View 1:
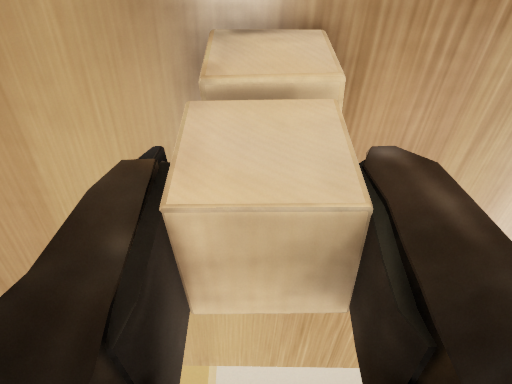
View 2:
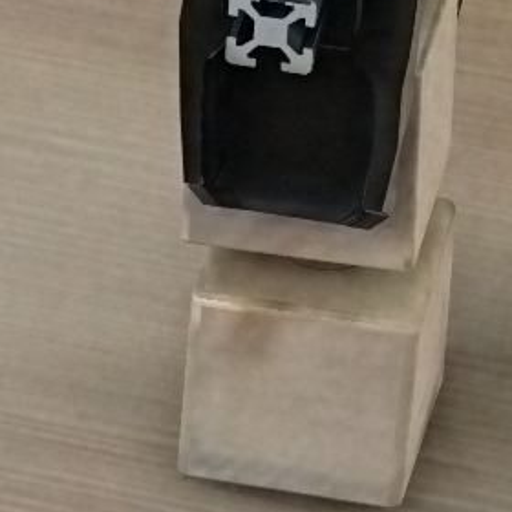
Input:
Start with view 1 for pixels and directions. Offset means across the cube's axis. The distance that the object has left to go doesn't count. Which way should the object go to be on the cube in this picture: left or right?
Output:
right
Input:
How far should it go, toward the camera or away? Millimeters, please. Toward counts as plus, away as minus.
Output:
+1.8 mm
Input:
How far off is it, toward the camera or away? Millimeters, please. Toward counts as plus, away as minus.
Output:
-1.8 mm
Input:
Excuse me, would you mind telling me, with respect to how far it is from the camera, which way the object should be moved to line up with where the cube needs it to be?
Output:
Nearer the camera
